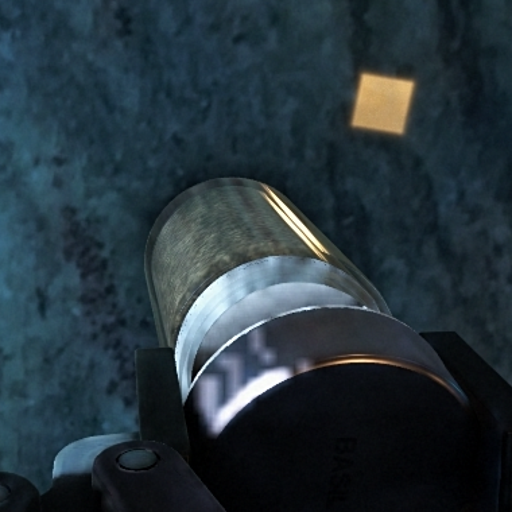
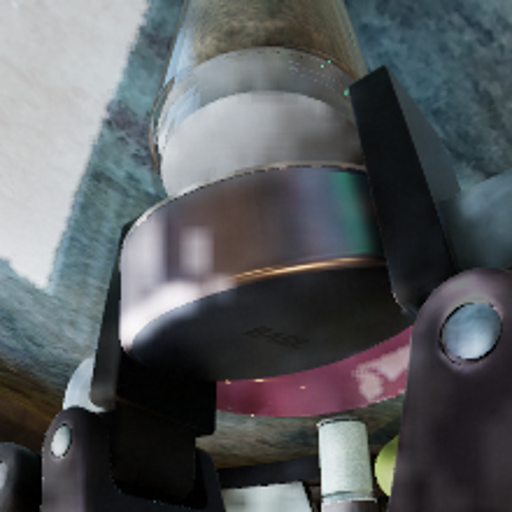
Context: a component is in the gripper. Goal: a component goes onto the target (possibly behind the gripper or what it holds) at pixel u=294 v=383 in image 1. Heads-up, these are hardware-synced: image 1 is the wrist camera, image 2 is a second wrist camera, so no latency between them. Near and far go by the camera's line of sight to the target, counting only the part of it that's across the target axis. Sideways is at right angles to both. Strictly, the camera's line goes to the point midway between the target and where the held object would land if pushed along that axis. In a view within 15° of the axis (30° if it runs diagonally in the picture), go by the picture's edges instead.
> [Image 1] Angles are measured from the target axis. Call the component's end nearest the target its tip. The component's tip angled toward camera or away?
toward

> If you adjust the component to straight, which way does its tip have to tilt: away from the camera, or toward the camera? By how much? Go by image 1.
Away from the camera, 13 degrees

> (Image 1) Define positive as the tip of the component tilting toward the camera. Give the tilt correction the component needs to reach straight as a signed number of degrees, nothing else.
-13
